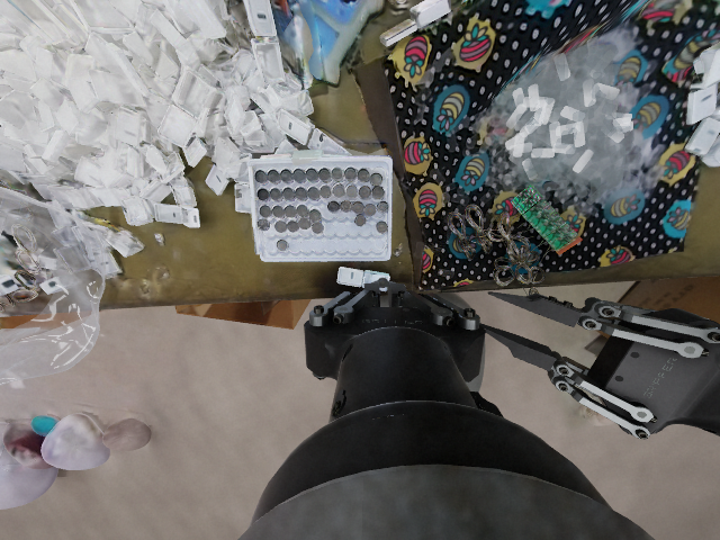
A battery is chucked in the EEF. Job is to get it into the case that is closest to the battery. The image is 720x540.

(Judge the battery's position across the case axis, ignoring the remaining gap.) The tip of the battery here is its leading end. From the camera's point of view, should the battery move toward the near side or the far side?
Toward the far side.
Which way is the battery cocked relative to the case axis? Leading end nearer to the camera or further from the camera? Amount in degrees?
Unclear from this view: somewhere between 66 deg nearer and 11 deg further. A closer look or another angle would help.
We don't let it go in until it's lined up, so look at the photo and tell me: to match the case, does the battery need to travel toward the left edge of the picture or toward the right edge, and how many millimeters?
Toward the left edge, 6.8 mm
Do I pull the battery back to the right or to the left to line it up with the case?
left
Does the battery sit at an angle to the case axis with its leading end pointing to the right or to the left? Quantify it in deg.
Can't tell exactly from this view: somewhere between 18 deg left and 59 deg right. A closer look or another angle would help.
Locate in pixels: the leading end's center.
[382, 281]
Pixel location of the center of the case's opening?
[375, 281]
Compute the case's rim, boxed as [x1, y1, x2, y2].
[363, 273, 388, 290]
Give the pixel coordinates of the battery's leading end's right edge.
[388, 281]
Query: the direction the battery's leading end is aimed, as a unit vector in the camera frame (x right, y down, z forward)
[0.05, -0.39, 0.92]
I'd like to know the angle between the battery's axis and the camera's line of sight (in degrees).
26 deg
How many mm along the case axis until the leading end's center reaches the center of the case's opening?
Unclear from this far: probably 0 to 22 mm. A closer look would settle it.
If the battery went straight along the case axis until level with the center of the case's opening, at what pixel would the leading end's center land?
[381, 278]
